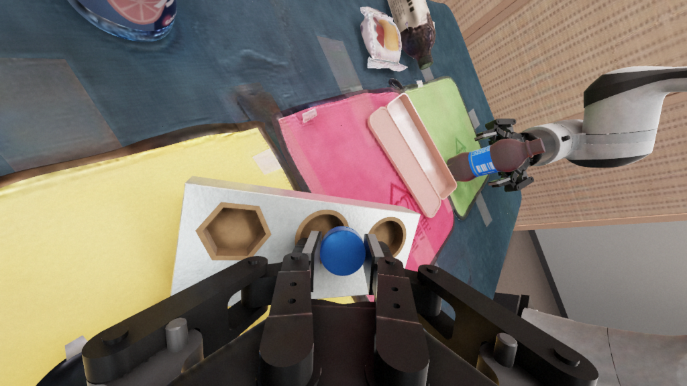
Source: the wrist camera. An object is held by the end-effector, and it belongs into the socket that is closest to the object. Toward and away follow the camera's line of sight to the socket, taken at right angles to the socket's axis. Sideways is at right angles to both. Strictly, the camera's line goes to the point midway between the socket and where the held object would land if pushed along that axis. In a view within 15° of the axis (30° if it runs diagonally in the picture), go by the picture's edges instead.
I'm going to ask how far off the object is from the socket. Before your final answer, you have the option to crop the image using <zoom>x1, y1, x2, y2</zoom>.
<zoom>260, 190, 400, 330</zoom>
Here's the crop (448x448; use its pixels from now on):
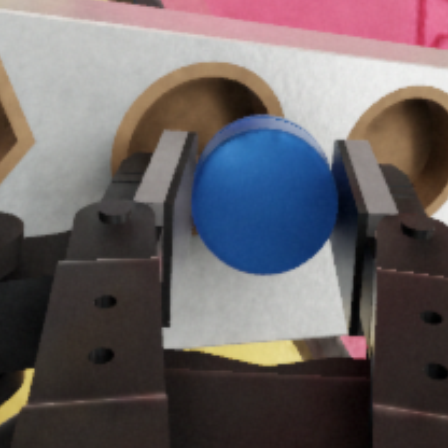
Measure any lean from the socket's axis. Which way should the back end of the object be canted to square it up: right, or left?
It should be canted right.
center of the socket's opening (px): (203, 150)
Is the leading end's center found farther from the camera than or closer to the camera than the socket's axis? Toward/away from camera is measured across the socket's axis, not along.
farther
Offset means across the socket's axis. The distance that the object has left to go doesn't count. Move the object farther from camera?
No
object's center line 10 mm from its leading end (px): (263, 194)
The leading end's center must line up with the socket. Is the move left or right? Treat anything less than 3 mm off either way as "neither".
left
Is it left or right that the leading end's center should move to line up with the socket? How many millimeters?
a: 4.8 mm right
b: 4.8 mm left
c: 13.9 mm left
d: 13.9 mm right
b
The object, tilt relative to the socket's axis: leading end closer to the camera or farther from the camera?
farther
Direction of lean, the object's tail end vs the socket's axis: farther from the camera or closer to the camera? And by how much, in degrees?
27° closer
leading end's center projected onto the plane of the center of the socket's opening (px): (246, 165)
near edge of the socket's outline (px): (156, 99)
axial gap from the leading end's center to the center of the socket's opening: 9.0 mm
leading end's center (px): (263, 182)
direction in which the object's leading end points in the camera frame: [-0.01, 0.01, 1.00]
